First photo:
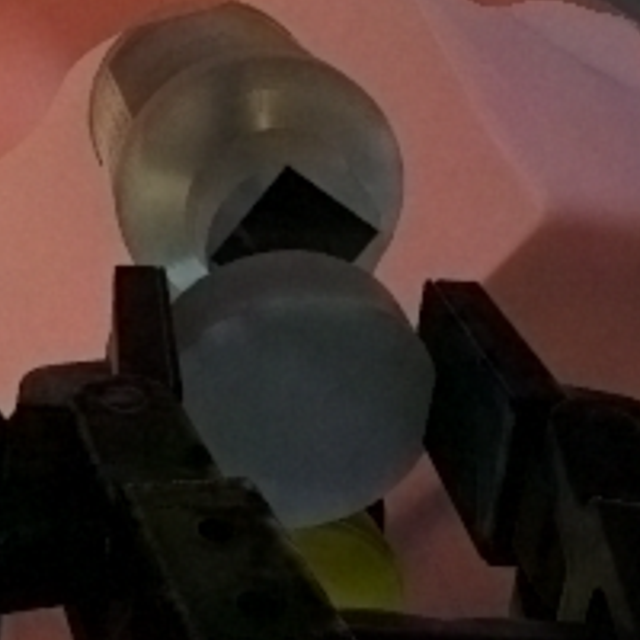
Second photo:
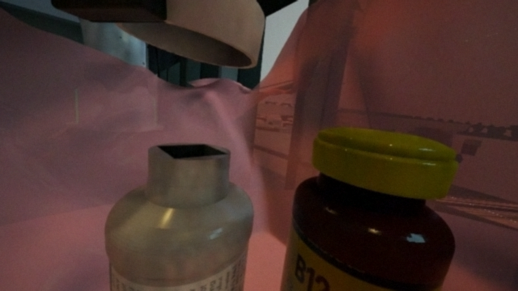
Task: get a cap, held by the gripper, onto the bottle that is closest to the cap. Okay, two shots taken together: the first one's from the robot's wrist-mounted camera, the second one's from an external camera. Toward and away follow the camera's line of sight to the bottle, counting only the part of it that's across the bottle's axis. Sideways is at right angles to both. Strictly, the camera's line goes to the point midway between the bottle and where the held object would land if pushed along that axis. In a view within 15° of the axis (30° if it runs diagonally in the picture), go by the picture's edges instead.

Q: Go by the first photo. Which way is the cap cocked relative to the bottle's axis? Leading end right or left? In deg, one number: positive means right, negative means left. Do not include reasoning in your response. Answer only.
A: 4
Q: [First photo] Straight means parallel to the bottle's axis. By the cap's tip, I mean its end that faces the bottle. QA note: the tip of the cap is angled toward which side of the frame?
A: Right
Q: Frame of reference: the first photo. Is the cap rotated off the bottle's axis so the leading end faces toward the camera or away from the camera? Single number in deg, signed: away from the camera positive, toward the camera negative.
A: -4
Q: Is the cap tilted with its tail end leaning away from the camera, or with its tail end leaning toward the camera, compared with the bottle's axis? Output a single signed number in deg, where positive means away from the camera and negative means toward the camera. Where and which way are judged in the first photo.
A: 4
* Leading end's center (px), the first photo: [277, 368]
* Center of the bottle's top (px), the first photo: [294, 245]
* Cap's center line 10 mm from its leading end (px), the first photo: [292, 409]
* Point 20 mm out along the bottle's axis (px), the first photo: [327, 293]
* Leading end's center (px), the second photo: [194, 49]
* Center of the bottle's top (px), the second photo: [192, 149]
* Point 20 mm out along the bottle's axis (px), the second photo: [195, 99]
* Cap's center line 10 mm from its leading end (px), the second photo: [199, 13]
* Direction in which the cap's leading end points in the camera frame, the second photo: [-0.20, 0.96, 0.21]
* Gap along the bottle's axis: 34.4 mm
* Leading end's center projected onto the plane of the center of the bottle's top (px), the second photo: [189, 157]
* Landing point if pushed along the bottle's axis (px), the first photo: [229, 275]
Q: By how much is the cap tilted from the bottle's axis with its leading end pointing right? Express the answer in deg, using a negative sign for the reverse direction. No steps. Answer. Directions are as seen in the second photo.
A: -4
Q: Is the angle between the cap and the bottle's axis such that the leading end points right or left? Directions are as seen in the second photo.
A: Left
